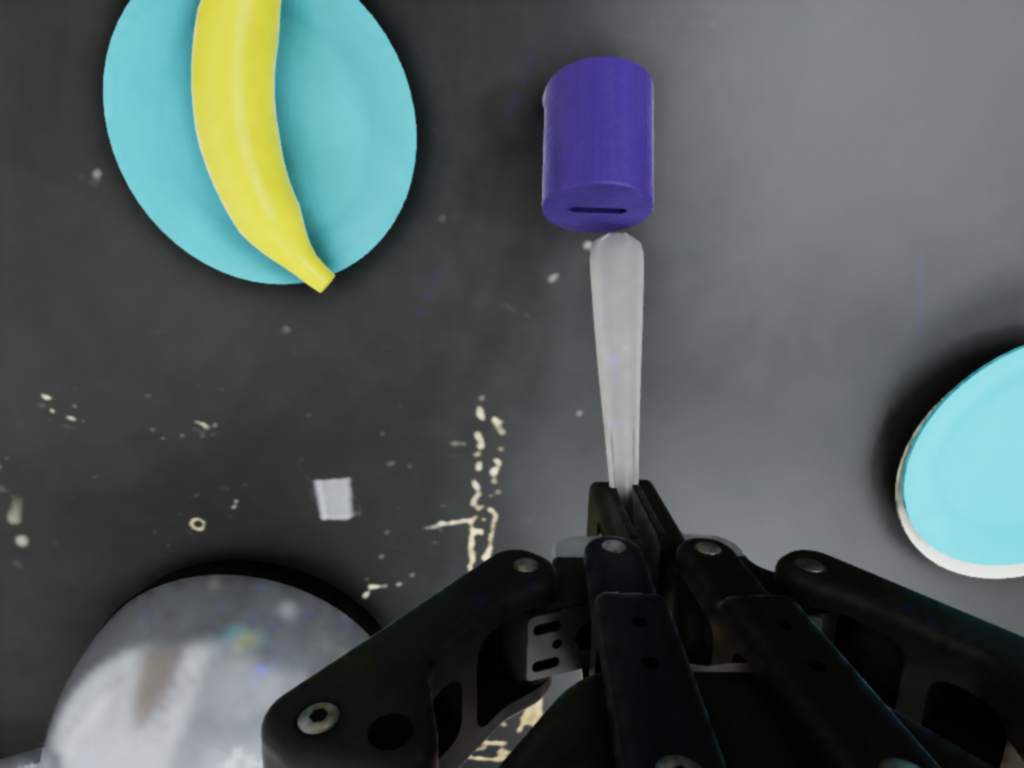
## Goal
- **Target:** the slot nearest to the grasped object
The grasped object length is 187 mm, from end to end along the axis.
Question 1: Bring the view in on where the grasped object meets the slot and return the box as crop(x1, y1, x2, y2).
crop(490, 160, 760, 430)
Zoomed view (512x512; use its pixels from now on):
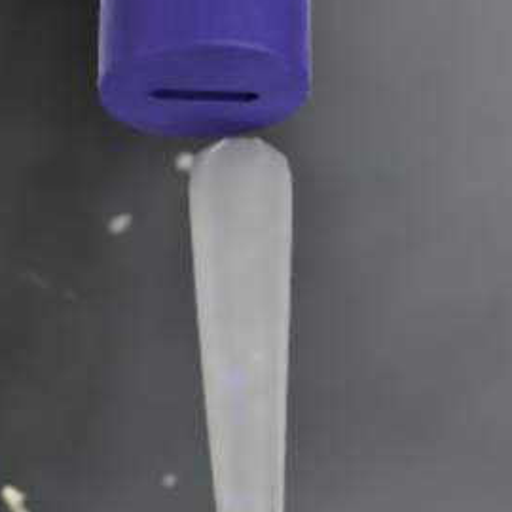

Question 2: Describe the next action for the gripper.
Shift the grasped object 6 mm to the left and 10 mm nearer to the camera. Then push it straight in.

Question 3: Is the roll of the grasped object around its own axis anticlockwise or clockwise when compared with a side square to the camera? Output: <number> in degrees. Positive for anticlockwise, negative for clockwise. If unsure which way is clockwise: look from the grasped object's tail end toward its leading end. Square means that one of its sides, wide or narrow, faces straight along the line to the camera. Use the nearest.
-10.6
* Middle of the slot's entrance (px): (203, 95)
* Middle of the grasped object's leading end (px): (239, 139)
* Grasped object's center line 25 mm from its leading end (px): (243, 292)
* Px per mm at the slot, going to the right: 6.8
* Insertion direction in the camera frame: [0.03, -0.99, 0.16]
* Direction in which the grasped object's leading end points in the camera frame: [0.01, -0.98, 0.19]
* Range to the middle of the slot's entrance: 17.7 cm
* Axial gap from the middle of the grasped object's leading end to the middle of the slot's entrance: 3 mm
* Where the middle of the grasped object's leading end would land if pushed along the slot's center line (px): (239, 121)
